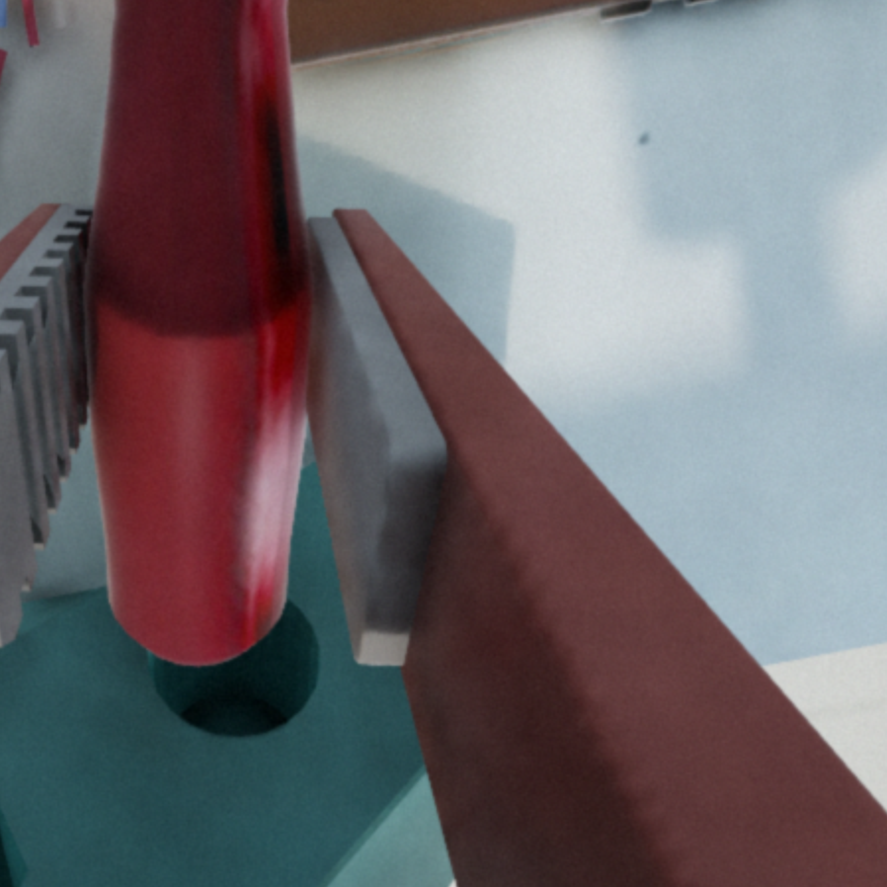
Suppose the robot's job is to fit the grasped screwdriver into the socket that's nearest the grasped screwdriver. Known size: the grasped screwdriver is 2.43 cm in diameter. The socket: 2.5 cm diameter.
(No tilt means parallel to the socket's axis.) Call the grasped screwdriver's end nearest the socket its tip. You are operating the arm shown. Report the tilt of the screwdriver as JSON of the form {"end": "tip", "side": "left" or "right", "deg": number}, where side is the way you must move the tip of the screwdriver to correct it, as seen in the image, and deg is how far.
{"end": "tip", "side": "right", "deg": 1.5}
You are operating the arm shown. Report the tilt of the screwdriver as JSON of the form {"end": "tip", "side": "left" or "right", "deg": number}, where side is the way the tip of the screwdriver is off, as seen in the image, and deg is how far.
{"end": "tip", "side": "left", "deg": 1.5}
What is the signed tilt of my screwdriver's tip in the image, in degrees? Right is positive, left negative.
-1.5°
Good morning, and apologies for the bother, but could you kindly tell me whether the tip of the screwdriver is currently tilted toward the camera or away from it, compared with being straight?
Toward
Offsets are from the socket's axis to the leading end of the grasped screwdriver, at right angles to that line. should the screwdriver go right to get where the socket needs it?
yes
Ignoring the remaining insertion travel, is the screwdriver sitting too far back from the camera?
No.
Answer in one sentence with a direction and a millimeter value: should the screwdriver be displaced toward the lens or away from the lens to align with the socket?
It should be displaced 5.4 mm away from the lens.
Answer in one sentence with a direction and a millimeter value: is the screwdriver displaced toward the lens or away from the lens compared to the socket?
It is displaced 5.4 mm toward the lens.
